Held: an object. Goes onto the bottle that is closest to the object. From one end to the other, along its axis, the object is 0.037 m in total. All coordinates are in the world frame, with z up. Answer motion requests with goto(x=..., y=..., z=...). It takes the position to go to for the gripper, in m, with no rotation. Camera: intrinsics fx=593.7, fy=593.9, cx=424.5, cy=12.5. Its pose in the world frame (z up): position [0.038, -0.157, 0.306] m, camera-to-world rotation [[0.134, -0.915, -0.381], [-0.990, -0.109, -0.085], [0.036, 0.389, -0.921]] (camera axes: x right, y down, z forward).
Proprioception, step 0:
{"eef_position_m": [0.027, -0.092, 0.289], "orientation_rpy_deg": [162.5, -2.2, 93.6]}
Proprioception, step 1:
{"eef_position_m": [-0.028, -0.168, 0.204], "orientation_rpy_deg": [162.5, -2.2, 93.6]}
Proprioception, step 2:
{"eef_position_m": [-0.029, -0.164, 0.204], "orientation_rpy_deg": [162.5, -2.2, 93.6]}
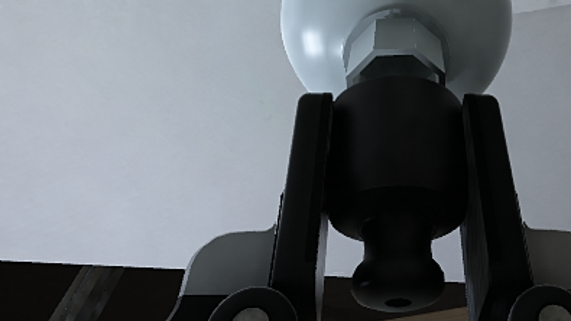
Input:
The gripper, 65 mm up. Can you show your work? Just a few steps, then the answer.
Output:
Now at [-0.029, -0.164, 0.204]
Move by [0.000, 0.000, 0.065]
x: -0.029 + 0.000 = -0.029
y: -0.164 + 0.000 = -0.164
z: 0.204 + 0.065 = 0.269
So: goto(x=-0.029, y=-0.164, z=0.269)
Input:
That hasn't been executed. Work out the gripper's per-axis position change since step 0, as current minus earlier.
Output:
[-0.056, -0.072, -0.085]
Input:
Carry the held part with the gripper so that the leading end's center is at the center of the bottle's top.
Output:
goto(x=-0.028, y=-0.164, z=0.198)
